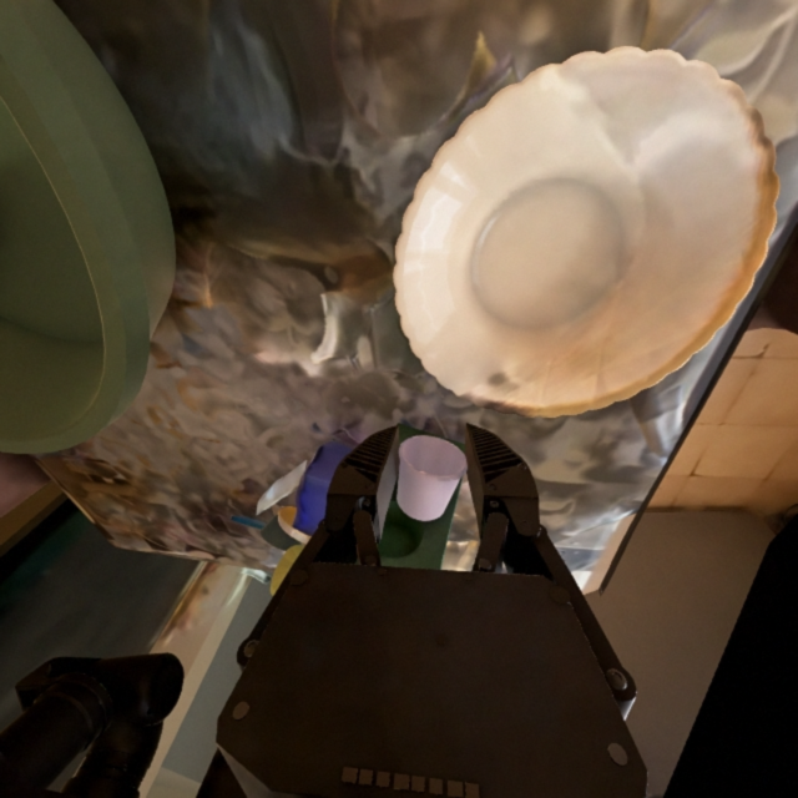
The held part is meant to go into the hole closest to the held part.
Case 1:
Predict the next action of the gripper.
Tilt the held part's tail end 10 degrees toward the viewer, pivoting on its leading end. Move the held part 13.3 mm to the left and 18.5 mm toward the viewer. Then slide it straight in.
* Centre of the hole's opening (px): x=392, y=527
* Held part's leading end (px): x=420, y=503
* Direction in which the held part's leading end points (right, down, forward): [-0.18, 0.88, 0.44]
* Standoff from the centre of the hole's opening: 4.0 mm
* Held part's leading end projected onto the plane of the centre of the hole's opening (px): x=419, y=507
